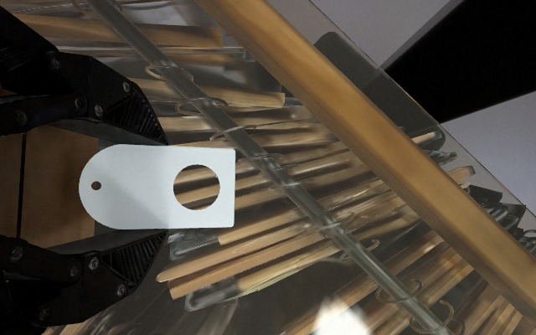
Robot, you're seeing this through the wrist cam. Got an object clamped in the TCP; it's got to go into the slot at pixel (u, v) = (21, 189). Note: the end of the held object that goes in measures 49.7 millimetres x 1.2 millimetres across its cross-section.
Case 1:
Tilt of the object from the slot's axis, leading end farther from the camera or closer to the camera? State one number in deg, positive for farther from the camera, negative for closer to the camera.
-13
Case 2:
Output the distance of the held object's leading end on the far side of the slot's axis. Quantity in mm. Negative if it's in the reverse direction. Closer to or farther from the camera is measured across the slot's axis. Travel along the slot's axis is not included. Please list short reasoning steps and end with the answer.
Leading end at (79, 185), slot at (21, 189)
Gap along the axis ≈ 8.7 mm
Pushed straight in, it lands at (63, 185)
Its miss has a component of 41.1 px farther from the camera
Scale that way ≈ 1.26 px/mm
Offset = 41.1 / 1.26 = 32.6 mm
=> 32.6
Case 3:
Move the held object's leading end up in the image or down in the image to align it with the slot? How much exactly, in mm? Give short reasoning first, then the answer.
Leading end at (79, 185), slot at (21, 189)
Gap along the axis ≈ 8.7 mm
Pushed straight in, it lands at (63, 185)
Its miss has a component of 4.1 px up in the image
Scale that way ≈ 1.98 px/mm
Offset = 4.1 / 1.98 = 2.1 mm
=> Down, 2.1 mm
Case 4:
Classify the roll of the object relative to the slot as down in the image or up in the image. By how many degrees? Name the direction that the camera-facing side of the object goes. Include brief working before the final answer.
Across its leading end, its midline runs from (78, 200) to (79, 170)
Matched to the slot, that would run from (78, 200) to (80, 170)
So it's rolled about 0°
=> 0°
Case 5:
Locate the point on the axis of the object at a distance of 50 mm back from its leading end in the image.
(172, 186)
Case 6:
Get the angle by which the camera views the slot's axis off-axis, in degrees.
56°
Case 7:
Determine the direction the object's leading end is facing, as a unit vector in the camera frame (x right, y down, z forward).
[-0.96, -0.03, -0.29]
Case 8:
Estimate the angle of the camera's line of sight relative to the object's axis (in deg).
76°
